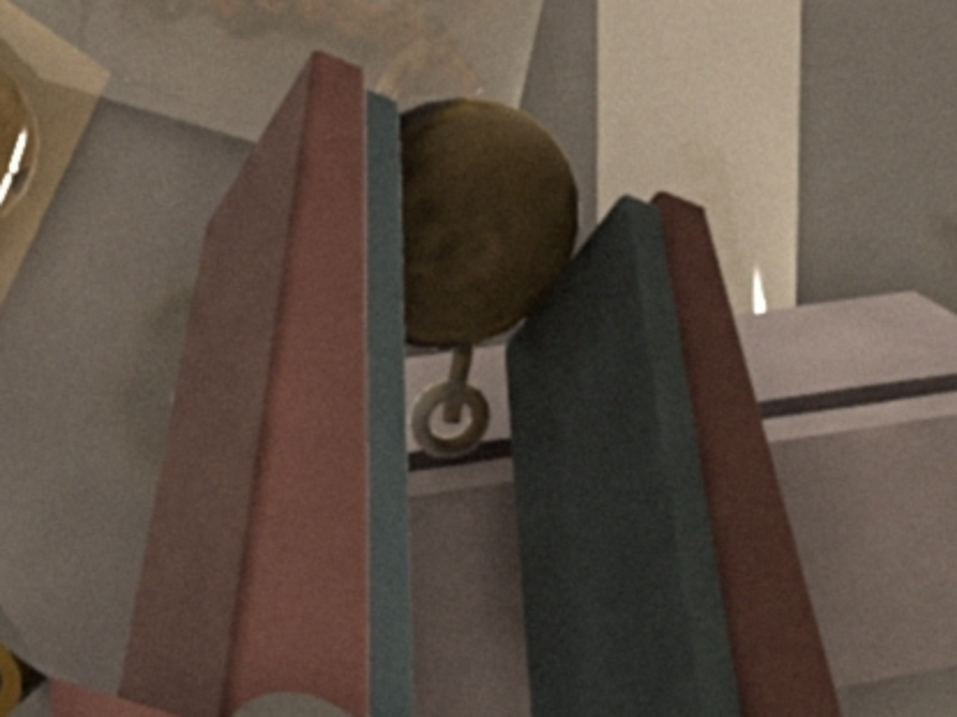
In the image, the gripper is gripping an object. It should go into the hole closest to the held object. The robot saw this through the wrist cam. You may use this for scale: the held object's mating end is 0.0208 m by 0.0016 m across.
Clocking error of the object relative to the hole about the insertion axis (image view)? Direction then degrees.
CW 9 deg
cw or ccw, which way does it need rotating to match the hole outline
ccw
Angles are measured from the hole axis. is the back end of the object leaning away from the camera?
no
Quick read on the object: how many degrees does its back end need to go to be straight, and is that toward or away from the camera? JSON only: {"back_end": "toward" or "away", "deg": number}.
{"back_end": "away", "deg": 5}
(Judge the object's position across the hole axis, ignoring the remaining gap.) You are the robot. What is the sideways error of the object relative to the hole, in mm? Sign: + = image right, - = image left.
-1 mm
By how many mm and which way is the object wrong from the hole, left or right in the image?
1 mm left
